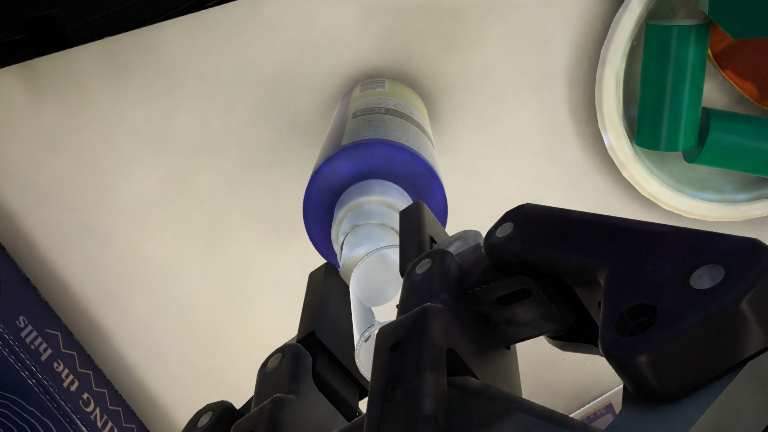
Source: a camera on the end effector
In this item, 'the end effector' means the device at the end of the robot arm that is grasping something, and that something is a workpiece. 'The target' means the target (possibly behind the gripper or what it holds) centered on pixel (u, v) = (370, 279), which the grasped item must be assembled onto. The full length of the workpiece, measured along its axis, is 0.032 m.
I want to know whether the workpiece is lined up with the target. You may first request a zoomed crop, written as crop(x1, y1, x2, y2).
crop(330, 150, 530, 350)
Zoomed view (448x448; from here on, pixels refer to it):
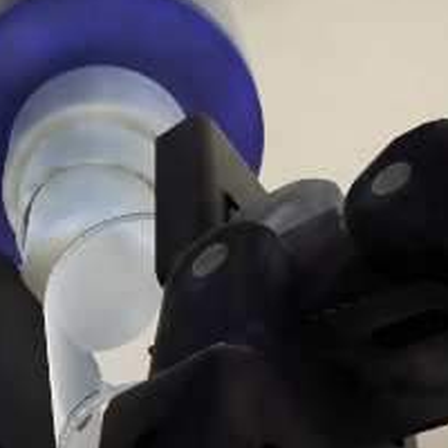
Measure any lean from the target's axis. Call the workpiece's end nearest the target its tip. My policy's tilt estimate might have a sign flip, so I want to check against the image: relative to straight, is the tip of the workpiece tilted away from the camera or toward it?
The tip is tilted toward the camera.
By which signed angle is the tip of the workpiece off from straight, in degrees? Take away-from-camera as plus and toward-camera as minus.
-4°
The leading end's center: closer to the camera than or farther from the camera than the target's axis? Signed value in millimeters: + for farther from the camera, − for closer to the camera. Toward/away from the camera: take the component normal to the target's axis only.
0
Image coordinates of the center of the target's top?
(91, 290)
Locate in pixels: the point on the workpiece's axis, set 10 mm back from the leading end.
(150, 350)
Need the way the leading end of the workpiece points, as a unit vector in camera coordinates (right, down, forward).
[0.03, -0.41, 0.91]
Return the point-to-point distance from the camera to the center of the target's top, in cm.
18.9 cm
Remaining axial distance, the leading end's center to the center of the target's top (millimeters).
3 mm
